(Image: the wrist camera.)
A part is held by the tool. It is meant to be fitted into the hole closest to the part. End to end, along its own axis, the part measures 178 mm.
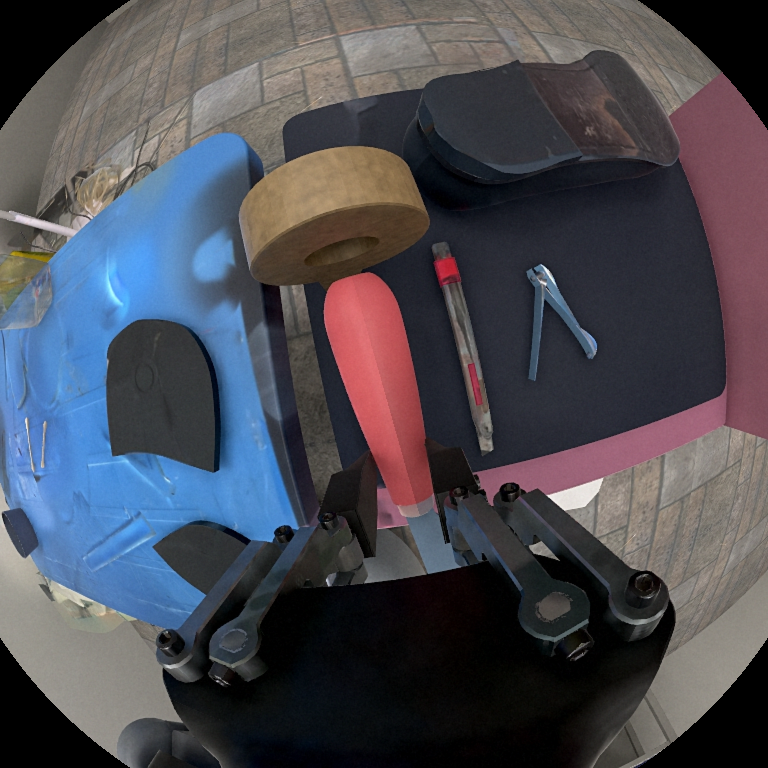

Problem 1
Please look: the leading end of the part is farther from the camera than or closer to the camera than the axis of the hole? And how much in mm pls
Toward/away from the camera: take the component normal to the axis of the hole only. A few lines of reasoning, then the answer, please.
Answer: Leading end at (350, 277), hole at (341, 251)
Gap along the axis ≈ 10.5 mm
Pushed straight in, it lands at (343, 254)
Its miss has a component of 3.7 px farther from the camera
Scale that way ≈ 0.78 px/mm
Offset = 3.7 / 0.78 = 4.7 mm
So: Farther, 4.7 mm
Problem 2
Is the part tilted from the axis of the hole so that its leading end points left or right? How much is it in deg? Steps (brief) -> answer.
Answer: Leading end at (350, 277)
50 mm back along its center line: (385, 392)
If it were straight, that would be at (386, 393)
The difference has a component of 0.1 px left
At about 2.41 px/mm, that's 0.1 / 2.41 = 0.0 mm
Its back end leans asin(0.0 / 50) = 0° that way
So: 0°
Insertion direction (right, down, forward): [-0.29, -0.95, -0.10]
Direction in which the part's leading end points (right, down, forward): [-0.29, -0.94, -0.18]
